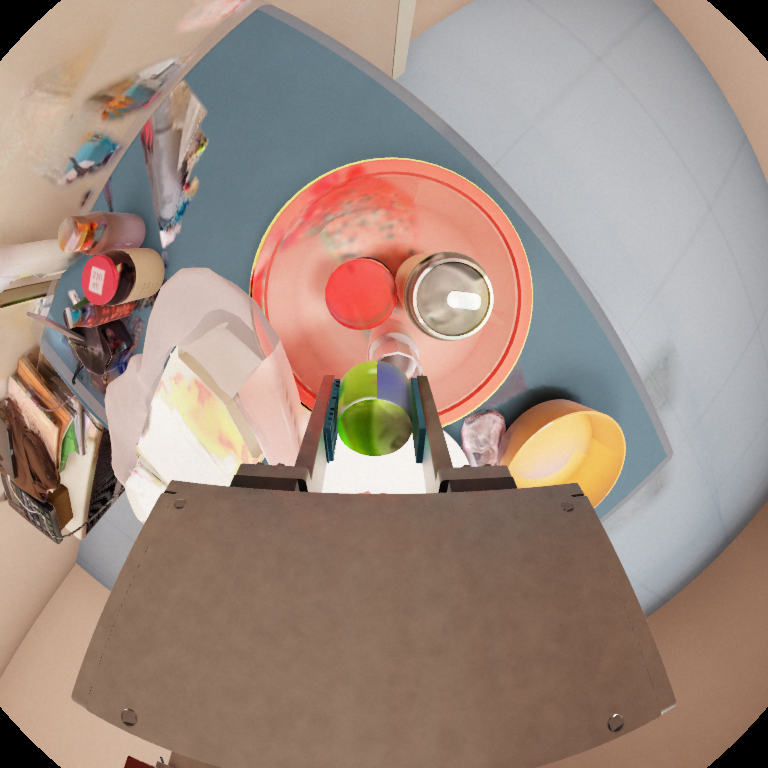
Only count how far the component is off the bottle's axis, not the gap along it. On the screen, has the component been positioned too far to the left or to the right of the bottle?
It has been positioned too far to the left.
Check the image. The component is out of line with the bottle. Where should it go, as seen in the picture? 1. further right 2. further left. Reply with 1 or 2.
1
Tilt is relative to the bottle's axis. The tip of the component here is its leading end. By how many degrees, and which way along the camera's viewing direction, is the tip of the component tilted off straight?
12° toward the camera
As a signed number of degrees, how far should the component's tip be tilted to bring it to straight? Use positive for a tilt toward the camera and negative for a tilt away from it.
-12°
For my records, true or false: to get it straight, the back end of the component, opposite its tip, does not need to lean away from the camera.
True
